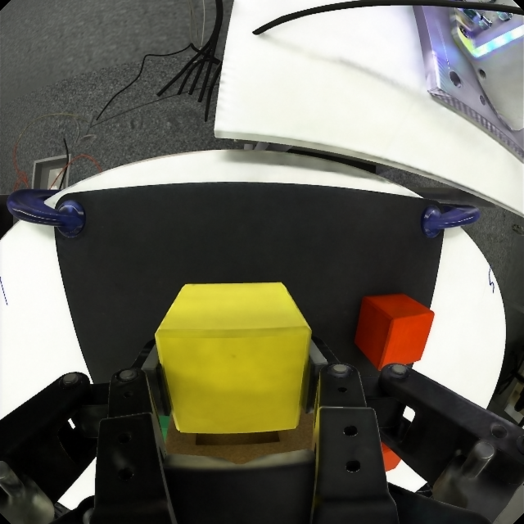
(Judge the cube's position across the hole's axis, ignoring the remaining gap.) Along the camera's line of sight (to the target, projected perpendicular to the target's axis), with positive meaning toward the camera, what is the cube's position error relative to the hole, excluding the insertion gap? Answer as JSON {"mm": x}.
{"mm": 14.3}
